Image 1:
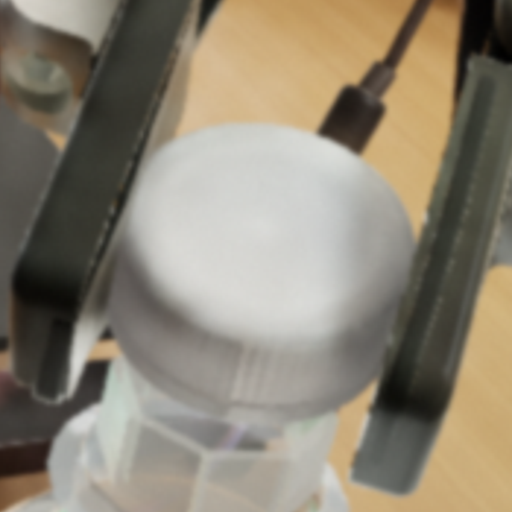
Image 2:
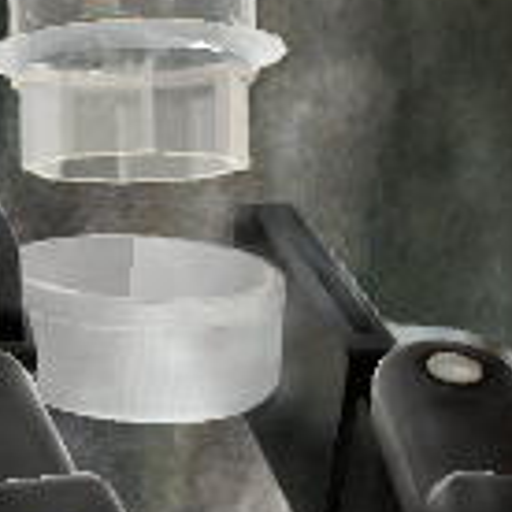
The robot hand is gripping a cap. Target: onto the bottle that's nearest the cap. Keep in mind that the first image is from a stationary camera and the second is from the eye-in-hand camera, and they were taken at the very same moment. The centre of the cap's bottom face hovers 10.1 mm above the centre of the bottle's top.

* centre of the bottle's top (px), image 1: (226, 390)
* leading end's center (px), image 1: (251, 305)
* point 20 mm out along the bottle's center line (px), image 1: (270, 219)
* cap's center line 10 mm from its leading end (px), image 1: (266, 237)
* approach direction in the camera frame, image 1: [-0.23, 0.87, 0.43]
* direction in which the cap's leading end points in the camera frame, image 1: [-0.16, 0.70, 0.69]
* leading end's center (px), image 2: (141, 265)
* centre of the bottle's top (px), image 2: (135, 168)
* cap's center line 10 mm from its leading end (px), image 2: (137, 359)
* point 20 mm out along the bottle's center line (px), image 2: (140, 363)
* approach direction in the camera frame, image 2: [0.00, -0.99, 0.16]
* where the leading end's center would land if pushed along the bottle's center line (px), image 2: (139, 167)
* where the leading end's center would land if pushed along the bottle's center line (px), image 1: (229, 390)
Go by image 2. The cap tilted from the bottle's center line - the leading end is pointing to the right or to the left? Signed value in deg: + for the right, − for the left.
4
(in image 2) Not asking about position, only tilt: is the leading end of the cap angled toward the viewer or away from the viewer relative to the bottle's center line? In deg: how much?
toward, 18 degrees
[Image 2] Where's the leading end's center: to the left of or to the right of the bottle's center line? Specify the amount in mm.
right, 0.3 mm
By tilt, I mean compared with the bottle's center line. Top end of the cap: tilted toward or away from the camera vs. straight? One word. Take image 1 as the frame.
toward
